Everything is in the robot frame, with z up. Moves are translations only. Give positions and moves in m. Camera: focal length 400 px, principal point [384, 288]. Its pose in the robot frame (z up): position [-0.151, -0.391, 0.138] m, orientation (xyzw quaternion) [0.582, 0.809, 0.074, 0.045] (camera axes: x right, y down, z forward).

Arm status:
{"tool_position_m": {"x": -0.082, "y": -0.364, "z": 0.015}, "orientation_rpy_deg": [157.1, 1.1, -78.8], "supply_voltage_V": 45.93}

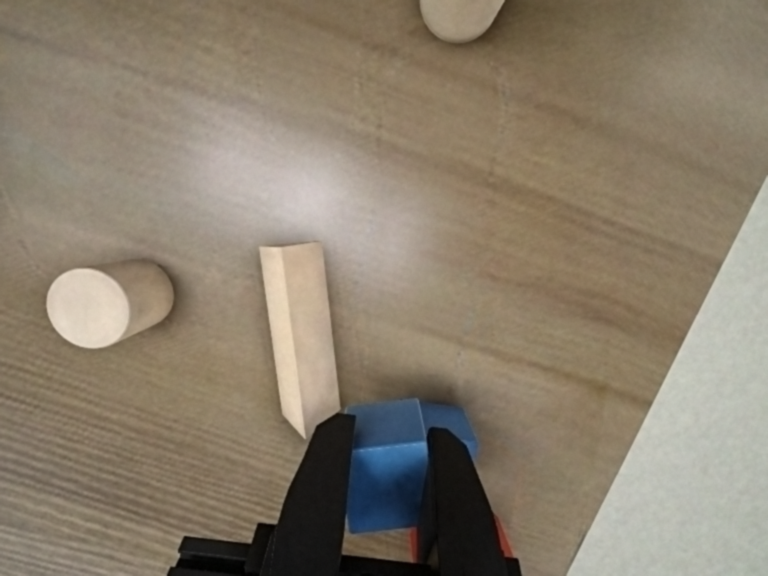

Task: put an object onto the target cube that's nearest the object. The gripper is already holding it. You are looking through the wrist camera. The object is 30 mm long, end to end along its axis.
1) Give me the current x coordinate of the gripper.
-0.082
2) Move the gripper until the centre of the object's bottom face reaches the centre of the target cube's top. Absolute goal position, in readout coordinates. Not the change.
{"x": -0.073, "y": -0.341, "z": 0.014}
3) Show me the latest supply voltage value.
45.93 V
